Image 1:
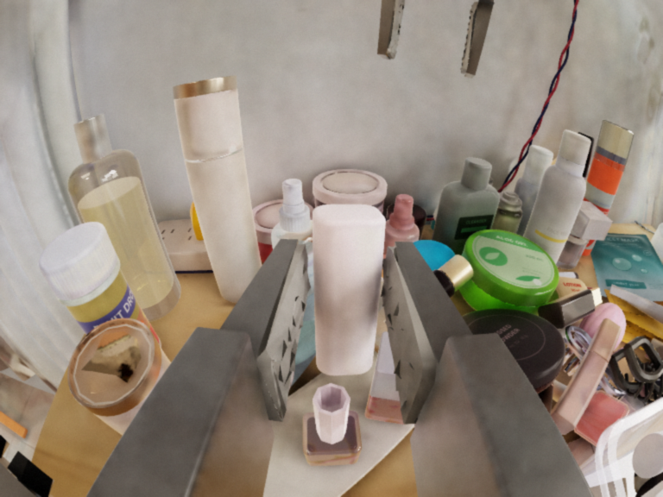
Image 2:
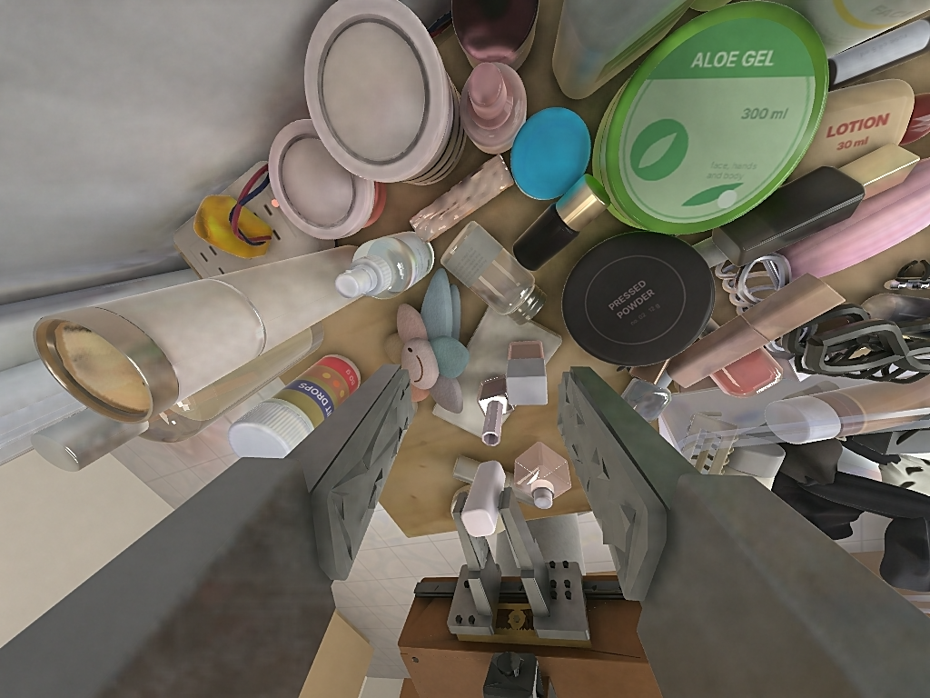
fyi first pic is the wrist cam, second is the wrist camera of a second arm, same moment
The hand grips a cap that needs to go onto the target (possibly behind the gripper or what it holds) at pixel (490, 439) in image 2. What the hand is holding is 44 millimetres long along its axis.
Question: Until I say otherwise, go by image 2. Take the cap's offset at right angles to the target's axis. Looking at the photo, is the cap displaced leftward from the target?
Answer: No

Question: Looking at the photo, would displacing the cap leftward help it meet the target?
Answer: Yes

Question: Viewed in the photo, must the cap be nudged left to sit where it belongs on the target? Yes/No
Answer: Yes

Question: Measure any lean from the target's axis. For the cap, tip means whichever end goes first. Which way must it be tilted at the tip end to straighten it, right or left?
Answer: left

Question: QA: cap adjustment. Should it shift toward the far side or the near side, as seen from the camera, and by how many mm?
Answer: Far side, 1 mm

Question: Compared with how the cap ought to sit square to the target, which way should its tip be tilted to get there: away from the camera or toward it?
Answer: Toward it

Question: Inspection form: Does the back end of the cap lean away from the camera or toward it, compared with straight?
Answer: The back end leans 12.7° toward the camera.

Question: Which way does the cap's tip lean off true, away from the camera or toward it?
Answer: Away
